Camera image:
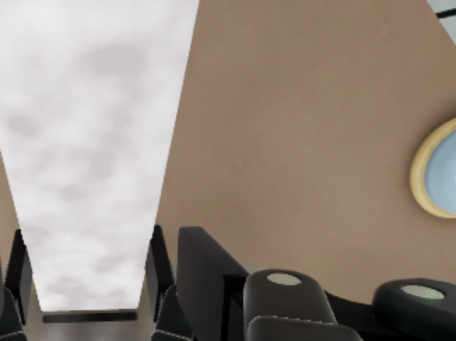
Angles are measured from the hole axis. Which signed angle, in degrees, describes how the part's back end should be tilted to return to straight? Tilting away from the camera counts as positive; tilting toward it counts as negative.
+24°
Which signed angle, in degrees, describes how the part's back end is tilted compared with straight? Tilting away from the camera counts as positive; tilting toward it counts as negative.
-24°
